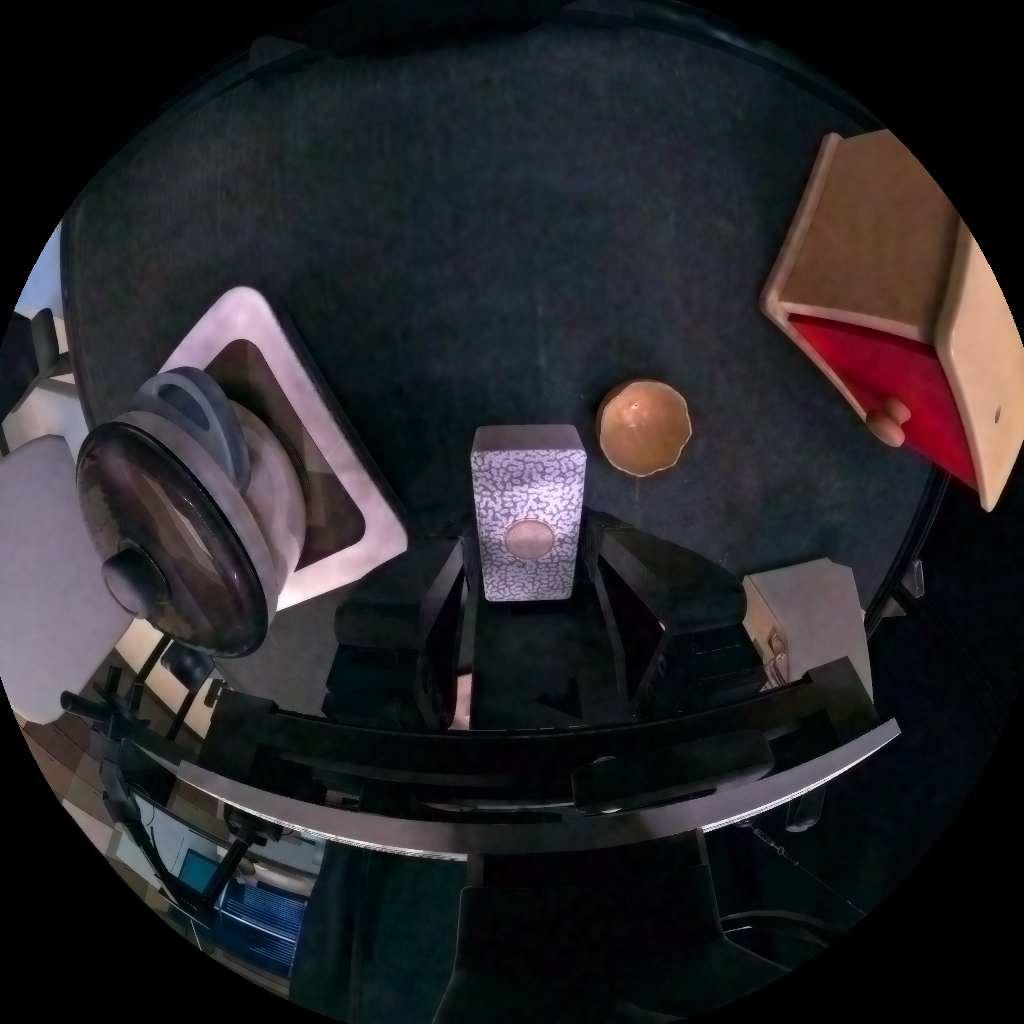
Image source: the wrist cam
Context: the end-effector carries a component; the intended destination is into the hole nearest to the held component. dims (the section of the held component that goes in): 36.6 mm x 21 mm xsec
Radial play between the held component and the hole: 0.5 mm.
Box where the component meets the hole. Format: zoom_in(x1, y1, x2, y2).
zoom_in(350, 380, 680, 710)
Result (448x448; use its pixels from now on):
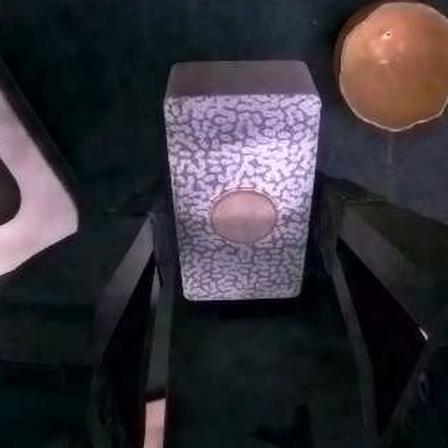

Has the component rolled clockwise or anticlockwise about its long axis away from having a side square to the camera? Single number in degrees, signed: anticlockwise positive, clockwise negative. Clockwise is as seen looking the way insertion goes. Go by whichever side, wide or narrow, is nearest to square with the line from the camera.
3

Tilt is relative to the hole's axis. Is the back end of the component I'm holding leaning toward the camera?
Yes.

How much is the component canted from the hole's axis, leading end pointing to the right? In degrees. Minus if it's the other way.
-1
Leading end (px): (241, 275)
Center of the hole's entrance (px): (271, 293)
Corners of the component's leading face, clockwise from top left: (187, 254), (291, 251), (299, 298), (185, 301)
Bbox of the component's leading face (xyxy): [185, 251, 299, 301]
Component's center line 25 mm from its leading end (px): (241, 218)
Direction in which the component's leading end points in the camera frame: [0.02, 0.80, 0.60]
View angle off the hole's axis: 46°
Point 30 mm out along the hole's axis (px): (274, 221)
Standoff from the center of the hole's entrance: 8.3 mm
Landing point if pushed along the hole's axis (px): (241, 294)
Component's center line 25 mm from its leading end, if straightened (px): (240, 213)
